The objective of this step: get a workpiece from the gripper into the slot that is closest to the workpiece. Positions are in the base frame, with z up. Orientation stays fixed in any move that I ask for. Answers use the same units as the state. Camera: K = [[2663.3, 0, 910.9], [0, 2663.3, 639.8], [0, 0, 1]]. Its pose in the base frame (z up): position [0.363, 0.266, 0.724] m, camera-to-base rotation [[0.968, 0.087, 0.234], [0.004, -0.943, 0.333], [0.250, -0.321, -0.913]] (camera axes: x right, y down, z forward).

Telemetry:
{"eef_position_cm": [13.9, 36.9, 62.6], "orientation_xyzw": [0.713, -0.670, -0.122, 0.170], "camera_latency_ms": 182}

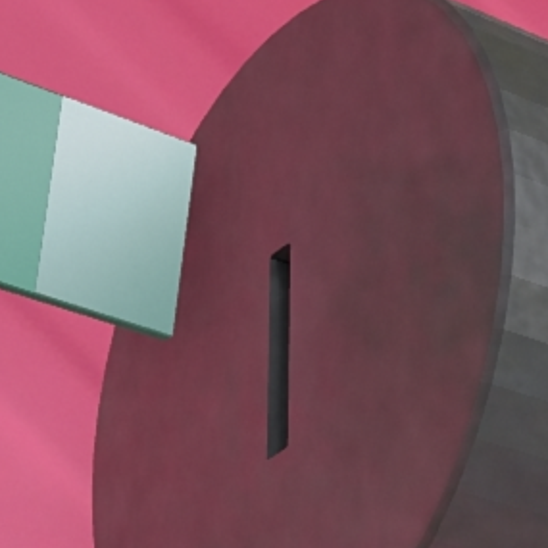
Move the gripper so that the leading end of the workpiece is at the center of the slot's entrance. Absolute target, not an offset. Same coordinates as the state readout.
[14.8, 36.0, 62.4]
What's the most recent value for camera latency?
182 ms
